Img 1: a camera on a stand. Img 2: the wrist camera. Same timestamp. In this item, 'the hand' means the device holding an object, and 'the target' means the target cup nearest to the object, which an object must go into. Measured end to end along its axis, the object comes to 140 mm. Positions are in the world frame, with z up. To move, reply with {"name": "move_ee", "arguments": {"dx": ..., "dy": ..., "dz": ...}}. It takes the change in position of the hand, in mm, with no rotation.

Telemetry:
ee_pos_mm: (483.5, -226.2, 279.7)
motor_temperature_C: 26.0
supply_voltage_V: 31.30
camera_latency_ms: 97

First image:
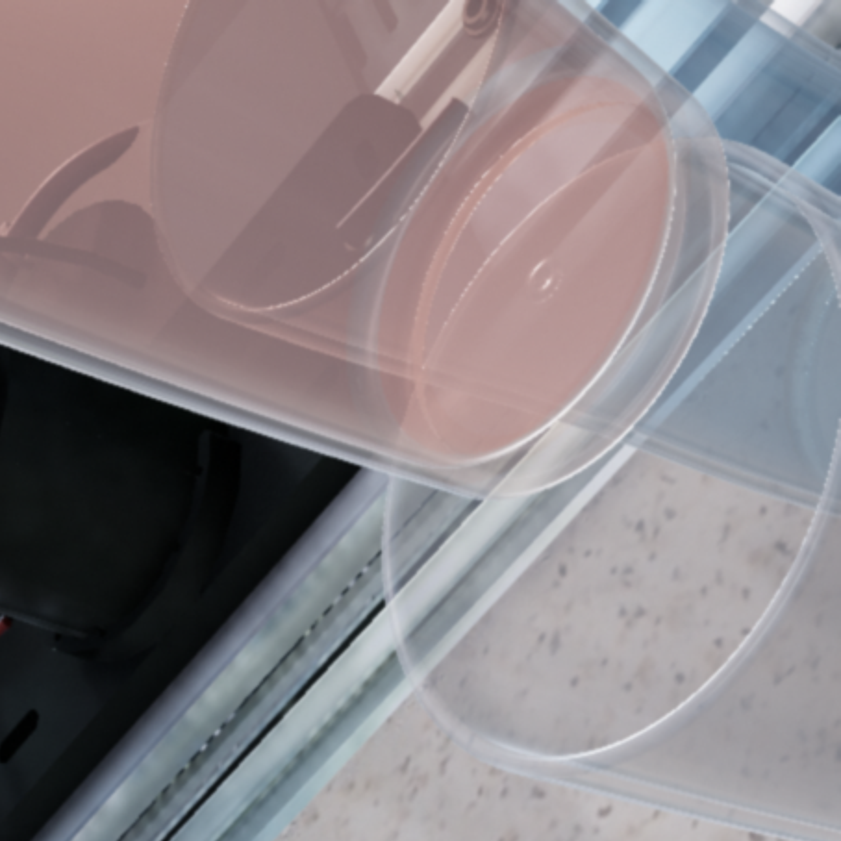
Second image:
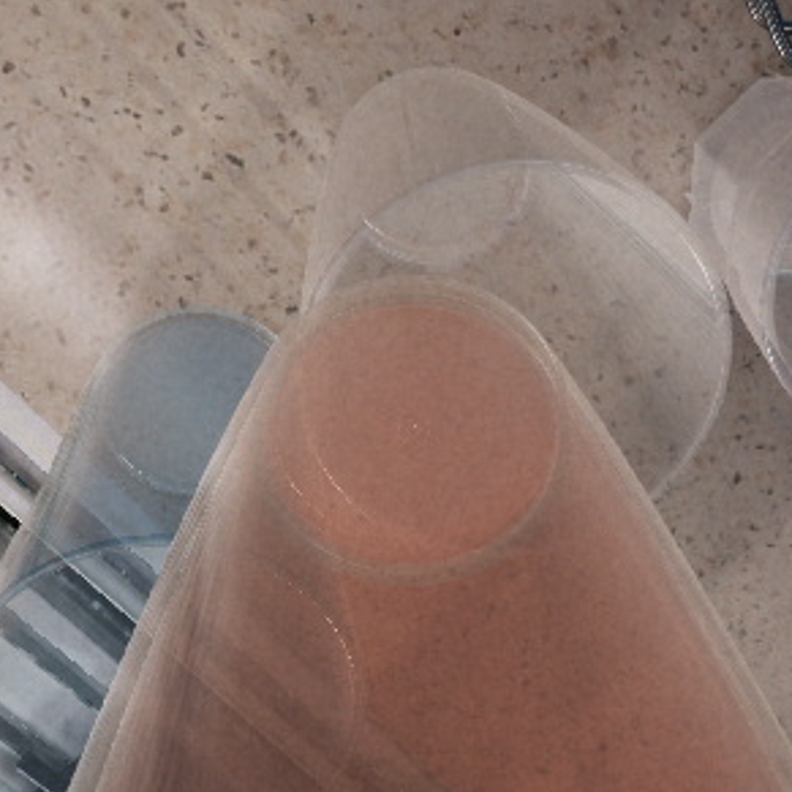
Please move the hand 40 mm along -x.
{"name": "move_ee", "arguments": {"dx": -40.0, "dy": 0.0, "dz": 0.0}}
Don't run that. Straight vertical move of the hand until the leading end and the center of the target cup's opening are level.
{"name": "move_ee", "arguments": {"dx": 0.0, "dy": 0.0, "dz": -4.6}}
